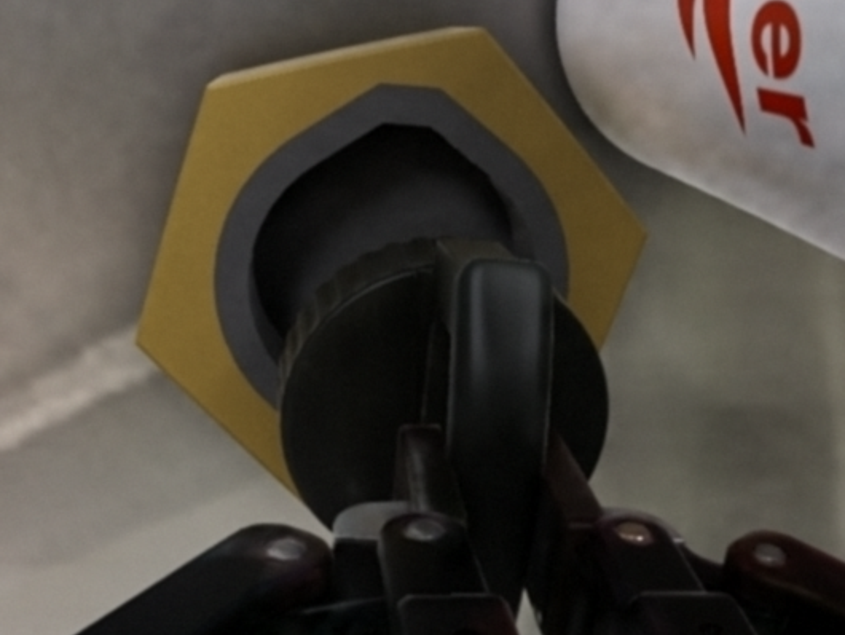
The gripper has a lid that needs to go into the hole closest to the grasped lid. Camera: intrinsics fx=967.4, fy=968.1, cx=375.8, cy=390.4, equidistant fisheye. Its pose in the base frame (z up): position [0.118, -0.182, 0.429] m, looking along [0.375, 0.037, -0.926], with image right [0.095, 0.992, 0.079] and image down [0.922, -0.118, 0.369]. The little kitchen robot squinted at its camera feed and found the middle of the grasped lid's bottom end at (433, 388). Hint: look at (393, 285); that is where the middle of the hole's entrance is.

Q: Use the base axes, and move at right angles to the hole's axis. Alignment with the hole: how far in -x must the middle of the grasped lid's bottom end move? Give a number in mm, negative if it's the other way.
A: 16.6
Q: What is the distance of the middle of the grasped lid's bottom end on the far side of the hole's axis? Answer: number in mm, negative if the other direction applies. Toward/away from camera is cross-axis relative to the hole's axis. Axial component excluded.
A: 17.2
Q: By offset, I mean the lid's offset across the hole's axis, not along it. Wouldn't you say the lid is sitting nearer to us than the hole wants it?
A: No
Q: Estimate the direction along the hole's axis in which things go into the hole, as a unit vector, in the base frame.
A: [0.00, 0.00, -1.00]
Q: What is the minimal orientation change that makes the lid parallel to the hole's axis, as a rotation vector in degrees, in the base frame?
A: [0, 0, 0]
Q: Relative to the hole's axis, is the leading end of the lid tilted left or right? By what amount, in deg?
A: 0°
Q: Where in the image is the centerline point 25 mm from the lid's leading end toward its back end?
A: (451, 434)
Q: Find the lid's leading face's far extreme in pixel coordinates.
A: (479, 515)
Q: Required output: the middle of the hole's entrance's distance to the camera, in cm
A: 23.4 cm
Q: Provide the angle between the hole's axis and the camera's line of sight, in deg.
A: 16°
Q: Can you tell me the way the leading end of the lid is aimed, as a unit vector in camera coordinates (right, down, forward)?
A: [-0.09, -0.37, 0.93]
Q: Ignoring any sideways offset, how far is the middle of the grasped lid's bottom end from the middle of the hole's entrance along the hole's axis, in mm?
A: 27.2 mm
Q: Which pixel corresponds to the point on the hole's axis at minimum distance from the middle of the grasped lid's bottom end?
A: (406, 319)
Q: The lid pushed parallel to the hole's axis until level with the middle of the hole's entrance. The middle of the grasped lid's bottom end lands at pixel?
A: (418, 347)
